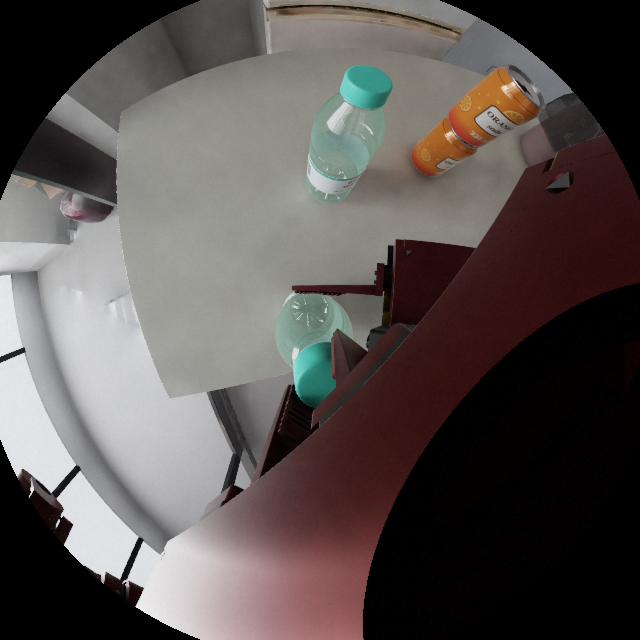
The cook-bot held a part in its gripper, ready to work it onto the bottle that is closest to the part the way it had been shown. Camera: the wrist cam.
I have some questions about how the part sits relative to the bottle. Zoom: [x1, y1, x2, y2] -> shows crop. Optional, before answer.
[270, 310, 380, 420]
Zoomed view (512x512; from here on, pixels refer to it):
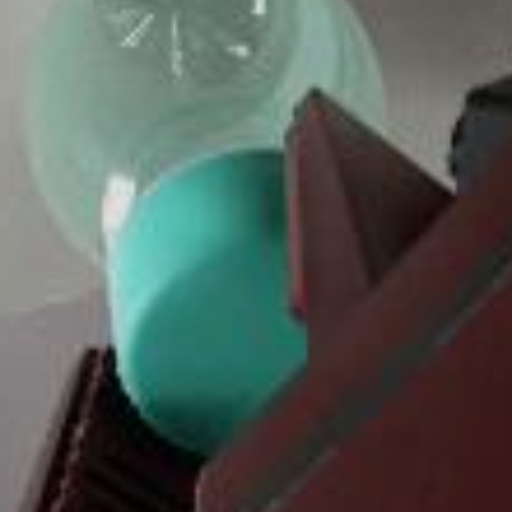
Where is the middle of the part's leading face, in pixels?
(248, 270)
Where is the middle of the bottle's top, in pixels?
(234, 221)
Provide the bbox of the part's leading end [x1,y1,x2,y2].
[109, 146, 385, 378]
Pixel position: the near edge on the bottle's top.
(199, 98)
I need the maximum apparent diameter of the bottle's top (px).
263 px
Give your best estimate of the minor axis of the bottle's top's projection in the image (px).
243 px
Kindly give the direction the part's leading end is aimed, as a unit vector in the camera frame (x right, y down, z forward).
[-0.12, -0.37, 0.92]
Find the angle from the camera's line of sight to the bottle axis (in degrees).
21 deg
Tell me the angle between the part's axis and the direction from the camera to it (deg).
34 deg
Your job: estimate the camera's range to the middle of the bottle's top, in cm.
14.0 cm
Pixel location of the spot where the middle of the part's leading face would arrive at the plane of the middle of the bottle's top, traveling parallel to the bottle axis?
(239, 235)
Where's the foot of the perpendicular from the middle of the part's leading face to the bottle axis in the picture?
(244, 254)
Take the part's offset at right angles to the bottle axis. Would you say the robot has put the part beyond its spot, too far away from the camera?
Yes
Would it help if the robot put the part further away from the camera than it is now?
No
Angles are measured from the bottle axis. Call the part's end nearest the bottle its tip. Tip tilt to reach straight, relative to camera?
11° away from the camera.
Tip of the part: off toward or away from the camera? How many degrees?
Toward, 11°
